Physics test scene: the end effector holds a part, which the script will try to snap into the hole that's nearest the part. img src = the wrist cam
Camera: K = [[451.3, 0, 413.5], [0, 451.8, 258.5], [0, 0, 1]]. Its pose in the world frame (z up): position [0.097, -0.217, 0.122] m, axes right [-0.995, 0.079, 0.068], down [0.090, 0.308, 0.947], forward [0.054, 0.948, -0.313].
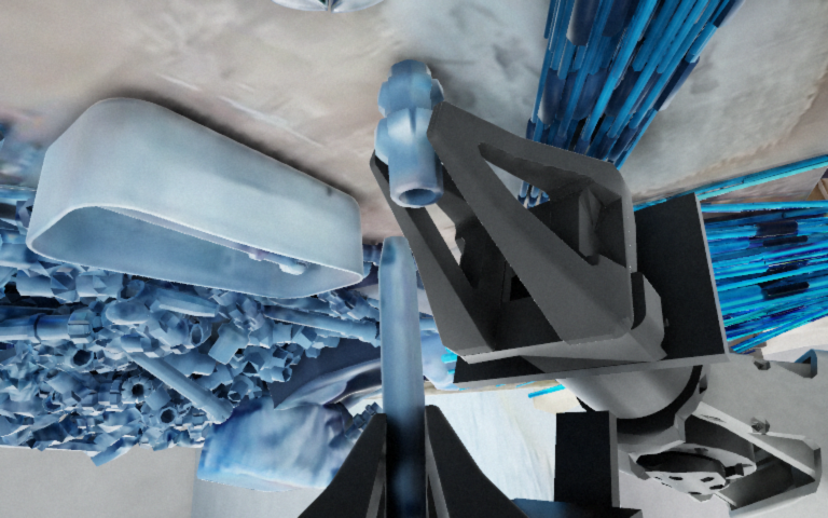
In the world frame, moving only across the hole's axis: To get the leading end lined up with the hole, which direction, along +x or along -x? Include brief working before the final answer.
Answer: Move right ≈ 7.1 mm, along [-1.00, 0.07, 0.00]
Move to the far side ≈ -2.5 mm, along [0.07, 1.00, 0.00]
x: 7.1 × -1.0 + -2.5 × 0.07 = -7.3 mm
Final answer: -x

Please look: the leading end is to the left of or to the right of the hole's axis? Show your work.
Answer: Leading end at [395, 240], hole at [417, 196]
Gap along the axis ≈ 11.7 mm
Pushed straight in, it lands at [393, 202]
Its miss has a component of 24.7 px left
Scale that way ≈ 3.49 px/mm
Offset = 24.7 / 3.49 = 7.1 mm
Final answer: Left

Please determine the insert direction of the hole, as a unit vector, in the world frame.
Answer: [0.00, 0.00, -1.00]

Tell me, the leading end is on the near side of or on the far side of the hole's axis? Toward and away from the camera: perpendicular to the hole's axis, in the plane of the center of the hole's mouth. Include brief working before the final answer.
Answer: Leading end at [395, 240], hole at [417, 196]
Gap along the axis ≈ 11.7 mm
Pushed straight in, it lands at [393, 202]
Its miss has a component of 3.9 px to the far side
Scale that way ≈ 1.53 px/mm
Offset = 3.9 / 1.53 = 2.5 mm
Final answer: Far side

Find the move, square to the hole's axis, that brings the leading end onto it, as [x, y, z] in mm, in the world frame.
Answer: [-7.2, -2.1, 0.0]

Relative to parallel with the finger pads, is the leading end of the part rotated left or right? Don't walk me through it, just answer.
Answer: Left

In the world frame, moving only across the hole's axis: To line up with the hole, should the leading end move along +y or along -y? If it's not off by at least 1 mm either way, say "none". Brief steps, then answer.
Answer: Move right ≈ 7.1 mm, along [-1.00, 0.07, 0.00]
Move to the far side ≈ -2.5 mm, along [0.07, 1.00, 0.00]
y: 7.1 × 0.07 + -2.5 × 1.0 = -2.0 mm
Final answer: -y
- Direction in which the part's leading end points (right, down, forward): [-0.06, -0.94, 0.32]
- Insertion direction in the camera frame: [-0.07, -0.95, 0.31]
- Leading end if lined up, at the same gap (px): [420, 235]
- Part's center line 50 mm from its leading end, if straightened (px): [406, 430]
